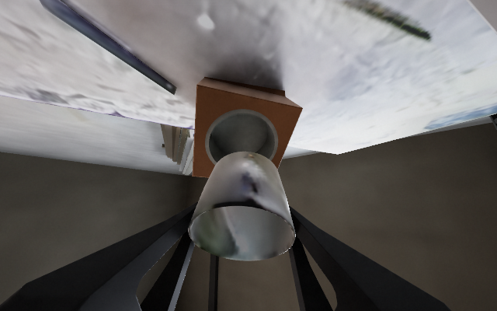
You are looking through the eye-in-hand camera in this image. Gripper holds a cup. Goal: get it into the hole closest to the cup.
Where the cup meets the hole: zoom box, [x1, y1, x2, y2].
[160, 40, 400, 280]
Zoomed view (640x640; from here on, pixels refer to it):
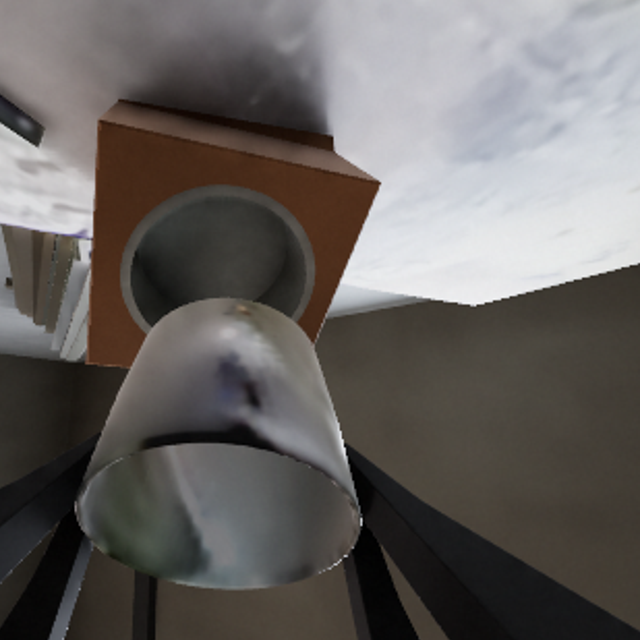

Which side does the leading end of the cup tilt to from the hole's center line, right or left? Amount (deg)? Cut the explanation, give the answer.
9 deg right

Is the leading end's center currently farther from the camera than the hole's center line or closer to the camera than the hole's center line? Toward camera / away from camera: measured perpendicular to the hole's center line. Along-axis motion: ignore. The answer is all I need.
farther

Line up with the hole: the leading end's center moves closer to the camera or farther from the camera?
closer

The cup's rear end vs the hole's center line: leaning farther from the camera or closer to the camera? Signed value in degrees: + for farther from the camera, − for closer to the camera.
1

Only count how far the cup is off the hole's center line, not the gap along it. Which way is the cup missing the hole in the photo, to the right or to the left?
It's missing it to the left.

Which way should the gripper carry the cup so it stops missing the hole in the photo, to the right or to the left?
It should carry it to the right.

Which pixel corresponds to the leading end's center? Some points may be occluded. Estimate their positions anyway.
(229, 368)

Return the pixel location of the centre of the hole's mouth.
(221, 283)

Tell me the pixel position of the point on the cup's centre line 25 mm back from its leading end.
(225, 429)

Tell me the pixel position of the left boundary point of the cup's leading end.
(144, 374)

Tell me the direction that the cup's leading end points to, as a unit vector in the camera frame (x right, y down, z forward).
[0.03, -0.58, 0.82]

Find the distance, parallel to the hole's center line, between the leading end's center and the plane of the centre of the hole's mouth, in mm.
32.6 mm

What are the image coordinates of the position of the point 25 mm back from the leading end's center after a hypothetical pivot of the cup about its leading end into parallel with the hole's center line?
(239, 426)

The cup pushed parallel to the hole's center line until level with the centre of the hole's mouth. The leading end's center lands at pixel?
(220, 314)
